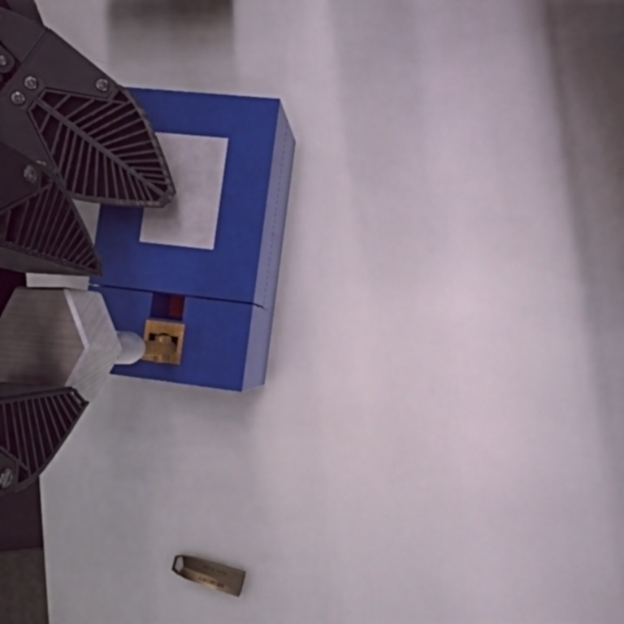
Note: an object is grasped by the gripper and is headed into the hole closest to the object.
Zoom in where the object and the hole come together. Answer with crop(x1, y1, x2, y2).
crop(100, 260, 240, 400)
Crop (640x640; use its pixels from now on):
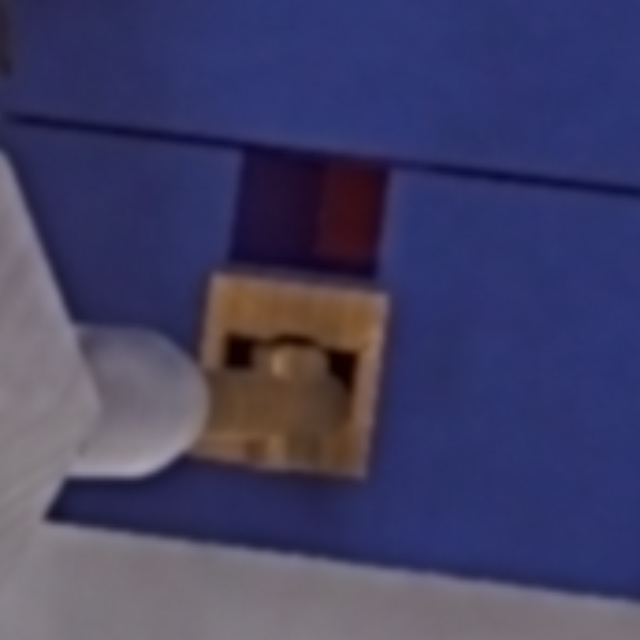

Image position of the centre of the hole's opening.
[286, 375]

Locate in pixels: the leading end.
[340, 407]

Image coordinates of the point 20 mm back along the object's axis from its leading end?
[203, 403]

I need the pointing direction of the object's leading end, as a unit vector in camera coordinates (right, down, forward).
[0.36, 0.08, 0.93]

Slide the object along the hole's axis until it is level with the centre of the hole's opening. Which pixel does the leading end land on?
[366, 407]

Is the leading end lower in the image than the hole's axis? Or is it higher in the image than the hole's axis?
lower

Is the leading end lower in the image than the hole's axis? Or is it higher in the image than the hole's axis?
lower

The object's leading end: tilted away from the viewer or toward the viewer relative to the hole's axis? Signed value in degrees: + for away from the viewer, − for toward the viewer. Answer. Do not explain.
-15

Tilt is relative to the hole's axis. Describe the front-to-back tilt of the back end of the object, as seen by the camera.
Leaning away from the camera

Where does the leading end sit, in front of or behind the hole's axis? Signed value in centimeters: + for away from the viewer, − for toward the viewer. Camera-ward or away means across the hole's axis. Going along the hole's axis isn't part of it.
-0.80

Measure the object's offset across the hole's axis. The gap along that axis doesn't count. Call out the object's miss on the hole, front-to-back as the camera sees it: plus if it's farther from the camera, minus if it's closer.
-8.0 mm
